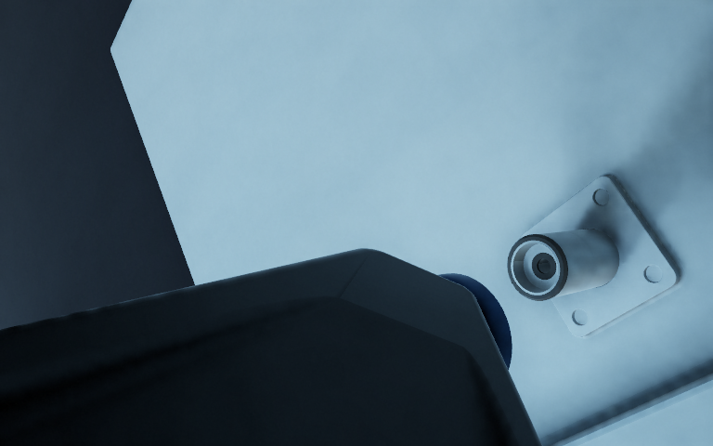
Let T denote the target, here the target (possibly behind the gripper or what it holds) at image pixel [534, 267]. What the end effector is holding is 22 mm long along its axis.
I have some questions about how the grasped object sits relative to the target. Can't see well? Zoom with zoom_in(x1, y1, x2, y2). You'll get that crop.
zoom_in(340, 186, 600, 446)
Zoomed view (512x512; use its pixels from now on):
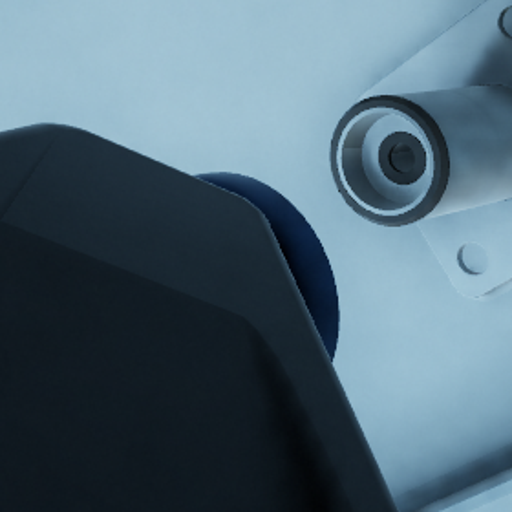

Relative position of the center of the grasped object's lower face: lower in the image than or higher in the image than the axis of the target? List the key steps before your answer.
Leading end at [234, 296], target at [383, 161]
Gap along the axis ≈ 16.4 mm
Pushed straight on, it lands at [390, 253]
Its miss has a component of 91.8 px toward the bottom of the picture
Scale that way ≈ 15.98 px/mm
Offset = 91.8 / 15.98 = 5.7 mm
So: lower

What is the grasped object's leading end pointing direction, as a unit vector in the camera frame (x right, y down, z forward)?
[0.71, -0.03, 0.70]

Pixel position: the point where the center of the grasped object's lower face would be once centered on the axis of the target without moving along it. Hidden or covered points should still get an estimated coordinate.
[226, 188]
